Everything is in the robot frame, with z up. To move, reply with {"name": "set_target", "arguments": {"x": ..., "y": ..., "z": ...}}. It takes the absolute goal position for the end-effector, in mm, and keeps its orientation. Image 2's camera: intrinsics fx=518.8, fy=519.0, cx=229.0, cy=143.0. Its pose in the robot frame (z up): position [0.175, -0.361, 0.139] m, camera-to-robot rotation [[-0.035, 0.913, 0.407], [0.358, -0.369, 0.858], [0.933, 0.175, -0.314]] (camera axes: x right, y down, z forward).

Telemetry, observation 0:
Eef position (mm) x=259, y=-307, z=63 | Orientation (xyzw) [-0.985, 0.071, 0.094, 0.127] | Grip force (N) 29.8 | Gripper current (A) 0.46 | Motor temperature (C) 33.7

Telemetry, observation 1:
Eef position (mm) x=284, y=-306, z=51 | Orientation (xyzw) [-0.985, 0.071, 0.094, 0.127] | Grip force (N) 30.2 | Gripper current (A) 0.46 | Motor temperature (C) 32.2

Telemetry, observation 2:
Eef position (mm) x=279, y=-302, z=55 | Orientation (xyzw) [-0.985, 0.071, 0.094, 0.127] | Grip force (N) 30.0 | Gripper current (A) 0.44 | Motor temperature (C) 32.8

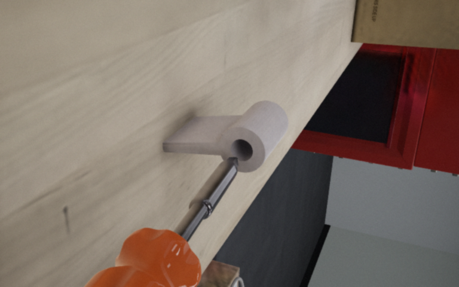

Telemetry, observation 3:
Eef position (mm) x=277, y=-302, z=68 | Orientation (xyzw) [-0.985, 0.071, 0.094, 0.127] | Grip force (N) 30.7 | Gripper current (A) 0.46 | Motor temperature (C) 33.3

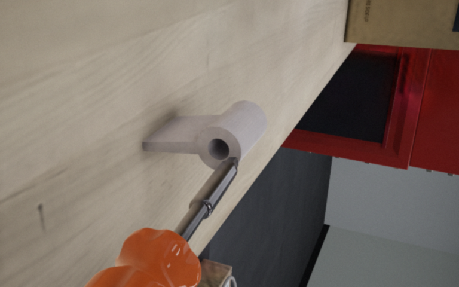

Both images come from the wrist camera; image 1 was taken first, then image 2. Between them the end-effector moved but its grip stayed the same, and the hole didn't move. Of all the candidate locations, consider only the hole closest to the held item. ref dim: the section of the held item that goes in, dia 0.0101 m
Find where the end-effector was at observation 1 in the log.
x=284, y=-306, z=51
